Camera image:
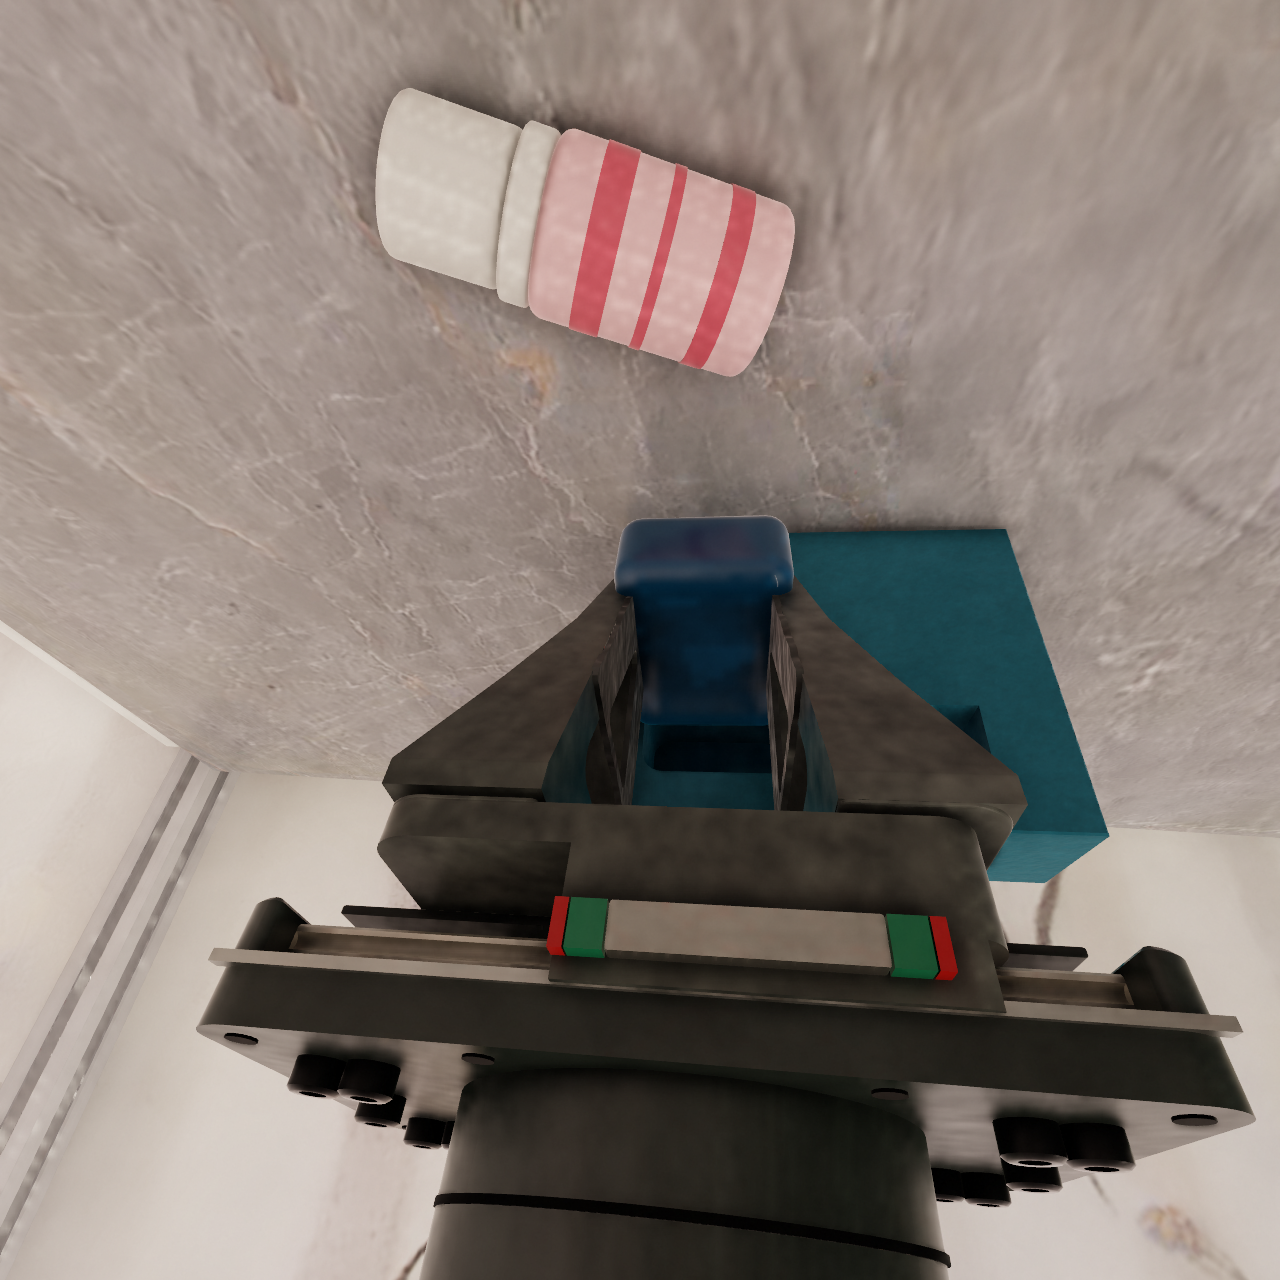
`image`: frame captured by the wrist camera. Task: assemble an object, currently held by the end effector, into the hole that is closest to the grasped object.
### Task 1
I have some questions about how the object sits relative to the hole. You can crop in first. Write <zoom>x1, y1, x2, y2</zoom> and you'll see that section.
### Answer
<zoom>510, 490, 880, 860</zoom>
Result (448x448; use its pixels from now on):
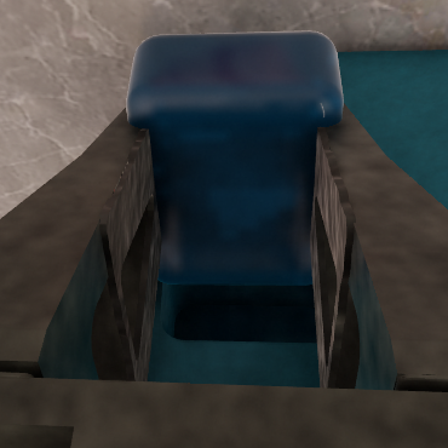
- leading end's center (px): (237, 253)
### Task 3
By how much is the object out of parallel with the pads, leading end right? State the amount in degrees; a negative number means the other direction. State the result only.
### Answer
0
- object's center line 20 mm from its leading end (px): (236, 185)
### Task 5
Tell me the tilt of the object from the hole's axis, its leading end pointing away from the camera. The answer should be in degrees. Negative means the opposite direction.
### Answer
-11
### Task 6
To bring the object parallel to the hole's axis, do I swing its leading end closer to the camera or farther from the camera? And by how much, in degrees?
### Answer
11 degrees farther
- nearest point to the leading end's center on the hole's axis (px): (249, 277)
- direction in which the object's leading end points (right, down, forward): [0.08, 0.72, 0.69]
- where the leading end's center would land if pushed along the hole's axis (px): (237, 267)
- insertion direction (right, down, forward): [0.09, 0.58, 0.81]
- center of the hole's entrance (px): (249, 290)
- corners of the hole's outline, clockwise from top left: (165, 243), (335, 244), (342, 343), (158, 339)
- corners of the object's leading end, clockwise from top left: (162, 220), (315, 220), (320, 290), (155, 289)
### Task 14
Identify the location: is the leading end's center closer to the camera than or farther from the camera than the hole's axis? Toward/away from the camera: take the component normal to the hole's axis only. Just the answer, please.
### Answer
farther
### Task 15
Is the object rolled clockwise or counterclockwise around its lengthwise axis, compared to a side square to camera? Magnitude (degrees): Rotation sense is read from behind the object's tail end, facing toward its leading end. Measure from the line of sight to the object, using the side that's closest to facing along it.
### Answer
1 degree clockwise
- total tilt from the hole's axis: 11 degrees
